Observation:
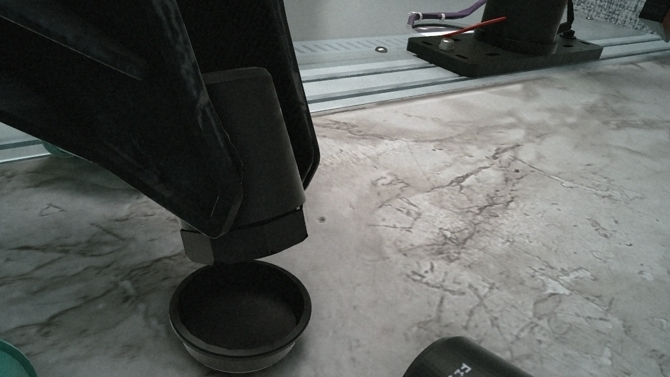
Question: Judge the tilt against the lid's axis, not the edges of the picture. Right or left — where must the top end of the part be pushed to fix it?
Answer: It must be pushed to the right.

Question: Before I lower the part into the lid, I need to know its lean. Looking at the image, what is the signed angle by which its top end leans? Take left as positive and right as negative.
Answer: 15°

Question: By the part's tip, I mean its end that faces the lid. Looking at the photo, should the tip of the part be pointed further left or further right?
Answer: It should be pointed further left.

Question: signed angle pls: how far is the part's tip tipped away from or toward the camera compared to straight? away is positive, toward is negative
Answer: -22°

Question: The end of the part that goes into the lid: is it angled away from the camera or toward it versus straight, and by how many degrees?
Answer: Toward the camera, 22°

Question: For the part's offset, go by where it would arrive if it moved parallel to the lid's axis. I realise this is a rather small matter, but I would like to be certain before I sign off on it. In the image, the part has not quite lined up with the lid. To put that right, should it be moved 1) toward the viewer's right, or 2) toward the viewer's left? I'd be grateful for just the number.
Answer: 2

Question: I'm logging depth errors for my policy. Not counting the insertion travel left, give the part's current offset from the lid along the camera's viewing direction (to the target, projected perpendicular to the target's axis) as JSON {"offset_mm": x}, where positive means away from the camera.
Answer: {"offset_mm": 1.6}

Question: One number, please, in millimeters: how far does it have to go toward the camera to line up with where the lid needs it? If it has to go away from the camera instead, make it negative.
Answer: +1.6 mm

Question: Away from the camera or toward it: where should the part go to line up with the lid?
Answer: Toward it
